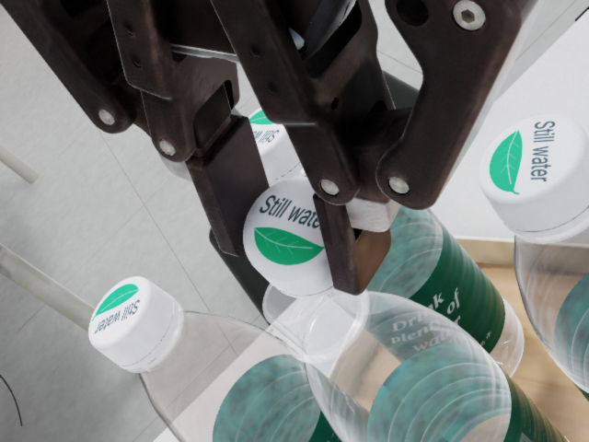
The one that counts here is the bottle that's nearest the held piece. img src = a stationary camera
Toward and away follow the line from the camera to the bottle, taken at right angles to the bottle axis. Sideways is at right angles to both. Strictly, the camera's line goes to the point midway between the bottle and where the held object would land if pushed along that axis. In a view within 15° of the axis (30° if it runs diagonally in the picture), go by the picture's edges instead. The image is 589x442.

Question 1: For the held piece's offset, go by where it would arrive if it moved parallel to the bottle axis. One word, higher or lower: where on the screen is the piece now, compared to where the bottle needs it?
higher

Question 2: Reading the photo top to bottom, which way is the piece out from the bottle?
Toward the top

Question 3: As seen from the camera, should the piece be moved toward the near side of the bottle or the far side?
far

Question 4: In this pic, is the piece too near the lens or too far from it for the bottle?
Too near

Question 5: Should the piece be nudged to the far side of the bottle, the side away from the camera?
Yes

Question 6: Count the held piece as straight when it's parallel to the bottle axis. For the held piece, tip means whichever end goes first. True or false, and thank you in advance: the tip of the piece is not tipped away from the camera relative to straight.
False

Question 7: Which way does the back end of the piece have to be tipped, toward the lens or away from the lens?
Away from the lens

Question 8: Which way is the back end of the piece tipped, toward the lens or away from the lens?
Toward the lens
